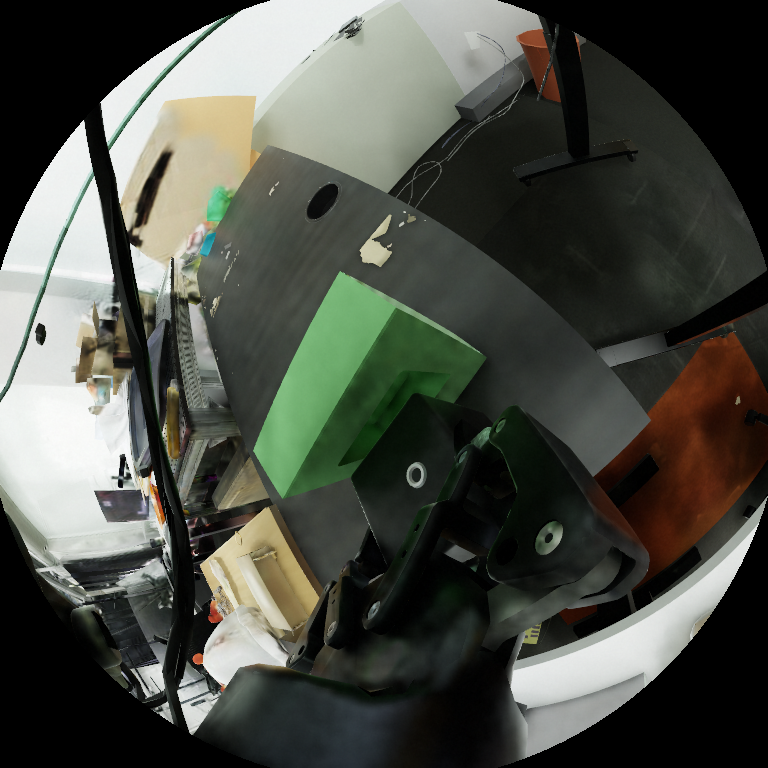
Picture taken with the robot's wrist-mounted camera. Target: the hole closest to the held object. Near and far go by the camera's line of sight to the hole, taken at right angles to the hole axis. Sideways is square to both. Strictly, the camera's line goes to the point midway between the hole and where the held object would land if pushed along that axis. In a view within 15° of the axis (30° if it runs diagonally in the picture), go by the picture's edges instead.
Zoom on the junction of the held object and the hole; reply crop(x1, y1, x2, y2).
crop(280, 310, 500, 530)
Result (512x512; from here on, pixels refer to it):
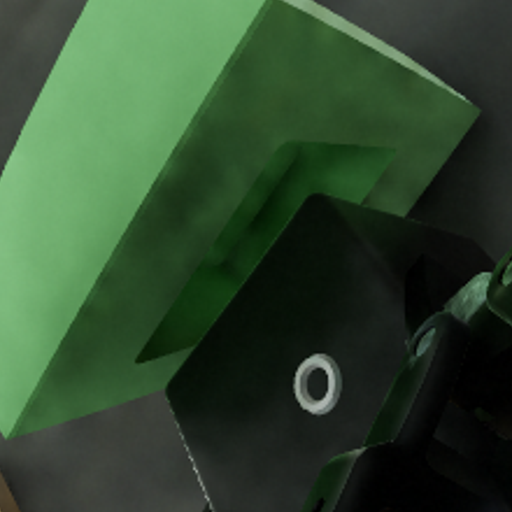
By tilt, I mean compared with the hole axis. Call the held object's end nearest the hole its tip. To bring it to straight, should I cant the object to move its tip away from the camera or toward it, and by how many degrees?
Tip toward the camera, 21°
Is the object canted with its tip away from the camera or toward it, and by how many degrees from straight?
Tip away from the camera, 21°
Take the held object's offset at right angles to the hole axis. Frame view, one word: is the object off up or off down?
down
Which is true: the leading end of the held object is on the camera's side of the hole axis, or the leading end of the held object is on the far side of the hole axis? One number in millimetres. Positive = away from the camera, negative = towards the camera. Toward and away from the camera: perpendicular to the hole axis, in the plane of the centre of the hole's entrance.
6.9
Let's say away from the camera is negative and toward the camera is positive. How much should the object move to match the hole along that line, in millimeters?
+6.9 mm
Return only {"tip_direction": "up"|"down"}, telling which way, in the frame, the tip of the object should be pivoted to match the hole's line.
{"tip_direction": "down"}
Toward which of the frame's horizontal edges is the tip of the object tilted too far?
Toward the top edge
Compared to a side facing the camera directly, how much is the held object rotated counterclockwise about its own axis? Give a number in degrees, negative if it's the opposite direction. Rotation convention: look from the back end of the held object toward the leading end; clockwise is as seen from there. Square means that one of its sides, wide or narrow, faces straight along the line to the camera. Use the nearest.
29
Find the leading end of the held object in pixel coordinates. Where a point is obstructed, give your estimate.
[324, 310]
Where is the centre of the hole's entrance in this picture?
[277, 250]
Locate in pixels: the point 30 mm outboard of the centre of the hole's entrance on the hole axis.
[351, 321]
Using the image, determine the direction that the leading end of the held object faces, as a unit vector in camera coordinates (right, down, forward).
[-0.38, -0.56, 0.74]
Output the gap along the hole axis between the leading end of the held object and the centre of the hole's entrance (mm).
20.8 mm
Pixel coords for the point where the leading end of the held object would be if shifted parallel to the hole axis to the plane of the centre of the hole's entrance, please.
[276, 262]
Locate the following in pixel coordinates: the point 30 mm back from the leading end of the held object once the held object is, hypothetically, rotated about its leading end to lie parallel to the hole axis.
[399, 382]
